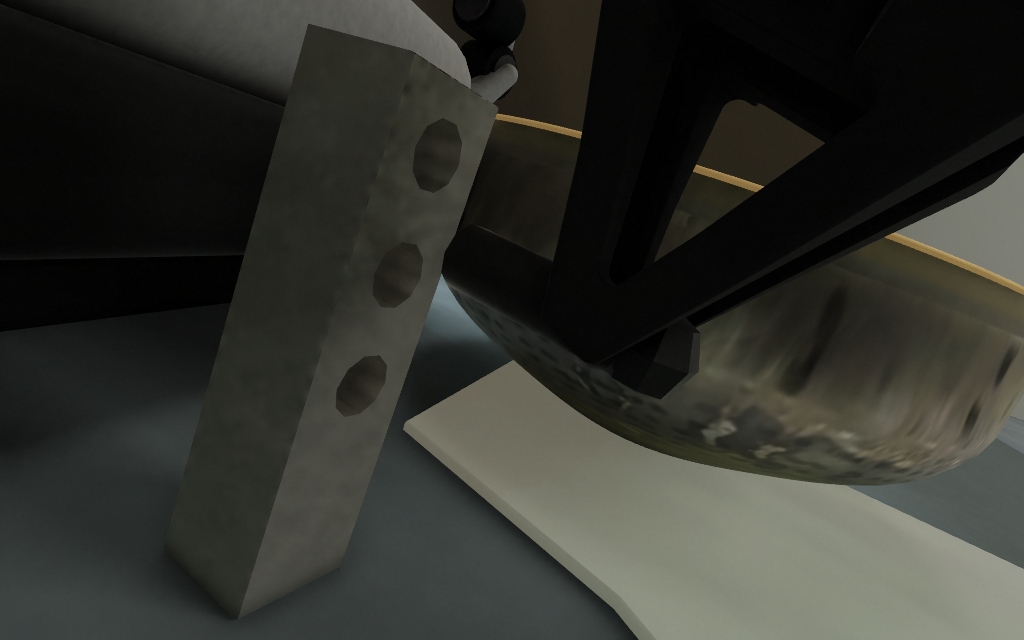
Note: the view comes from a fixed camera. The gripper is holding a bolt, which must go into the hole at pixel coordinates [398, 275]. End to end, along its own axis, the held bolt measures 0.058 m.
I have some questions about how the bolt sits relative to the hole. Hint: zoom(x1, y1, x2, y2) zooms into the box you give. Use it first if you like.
zoom(280, 20, 690, 430)
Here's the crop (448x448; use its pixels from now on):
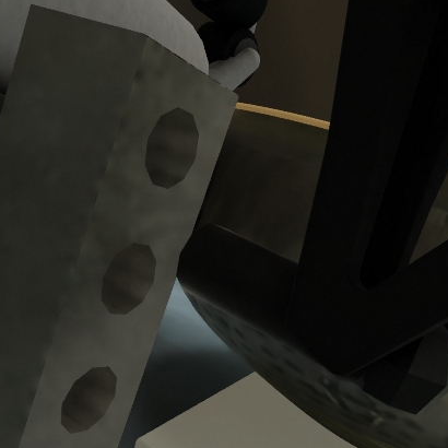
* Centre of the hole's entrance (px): [129, 279]
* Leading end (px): [201, 257]
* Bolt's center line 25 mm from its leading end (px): [296, 306]
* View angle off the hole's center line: 53°
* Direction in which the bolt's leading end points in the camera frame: [-0.79, -0.43, 0.44]
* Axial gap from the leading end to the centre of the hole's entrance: 15.6 mm
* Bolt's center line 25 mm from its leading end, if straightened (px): [300, 301]
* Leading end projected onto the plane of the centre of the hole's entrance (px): [147, 233]
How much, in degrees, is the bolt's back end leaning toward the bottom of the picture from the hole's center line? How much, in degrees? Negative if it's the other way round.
3
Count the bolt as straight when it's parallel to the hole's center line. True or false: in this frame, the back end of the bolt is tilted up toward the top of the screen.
False
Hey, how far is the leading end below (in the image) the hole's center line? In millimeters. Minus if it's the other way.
-11.1
